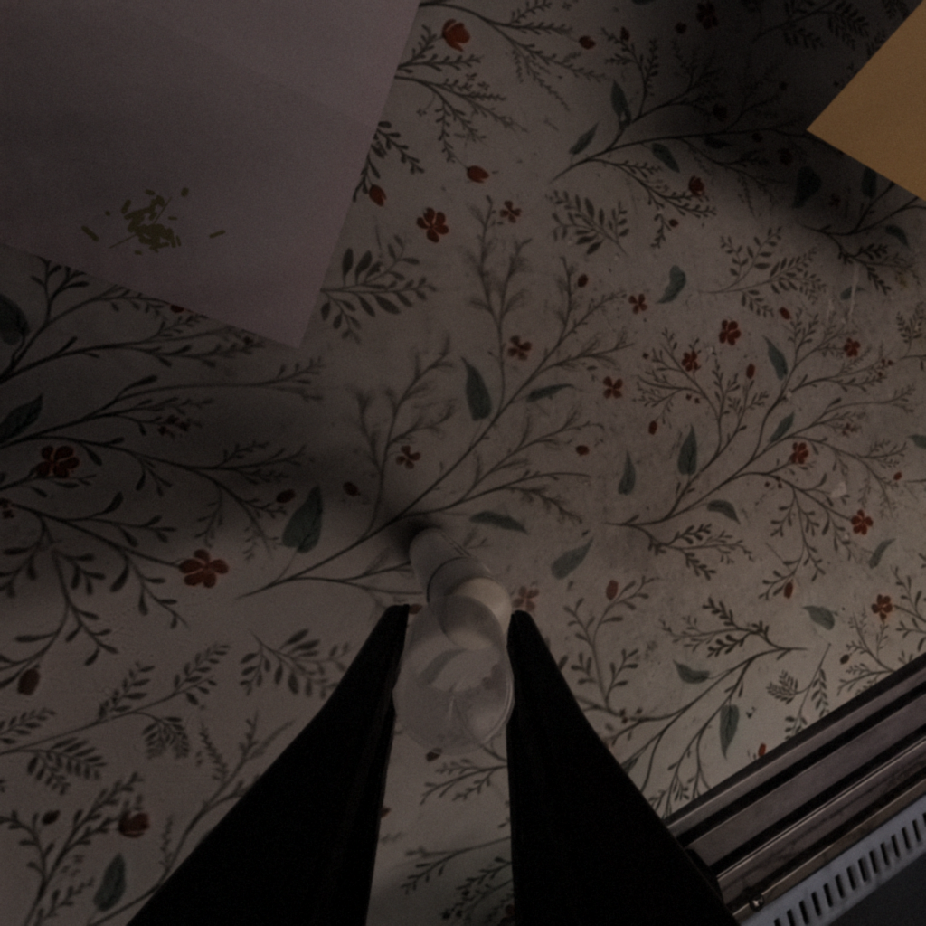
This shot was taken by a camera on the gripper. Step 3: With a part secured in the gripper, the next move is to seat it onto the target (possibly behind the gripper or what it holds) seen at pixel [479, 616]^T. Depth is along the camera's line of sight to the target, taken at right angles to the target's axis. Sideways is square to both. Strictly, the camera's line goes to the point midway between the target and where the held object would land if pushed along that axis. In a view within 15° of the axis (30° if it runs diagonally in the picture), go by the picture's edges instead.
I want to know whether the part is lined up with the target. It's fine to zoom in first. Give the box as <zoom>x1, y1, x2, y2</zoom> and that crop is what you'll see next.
<zoom>320, 520, 540, 740</zoom>
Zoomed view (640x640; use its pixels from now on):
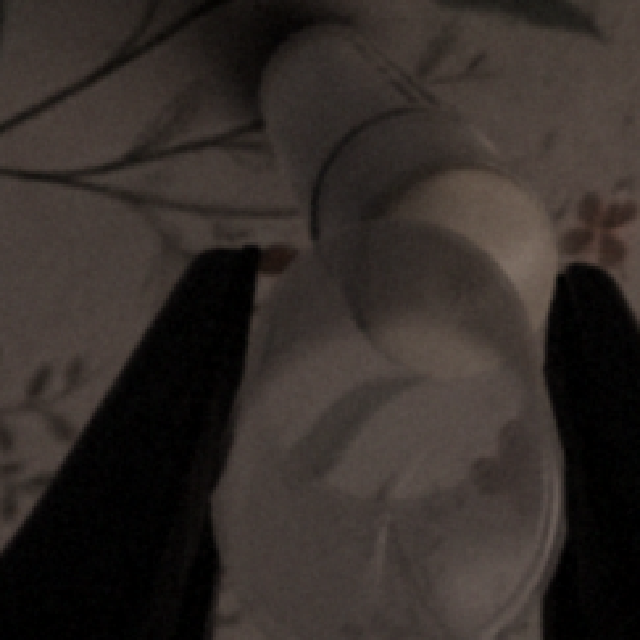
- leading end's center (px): (392,361)
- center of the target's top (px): (463,280)
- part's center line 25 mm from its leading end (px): (390,505)
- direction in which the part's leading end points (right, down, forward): [-0.01, 0.05, 1.00]
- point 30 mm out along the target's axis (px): (565,422)
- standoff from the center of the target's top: 12.5 mm
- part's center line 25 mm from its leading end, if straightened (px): (467,518)
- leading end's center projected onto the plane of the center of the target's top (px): (367,307)
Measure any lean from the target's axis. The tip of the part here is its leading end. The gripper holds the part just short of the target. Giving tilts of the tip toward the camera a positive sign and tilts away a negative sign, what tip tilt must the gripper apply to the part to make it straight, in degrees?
+9°
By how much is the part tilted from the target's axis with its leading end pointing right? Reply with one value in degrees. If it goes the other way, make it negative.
9
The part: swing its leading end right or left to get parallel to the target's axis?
left
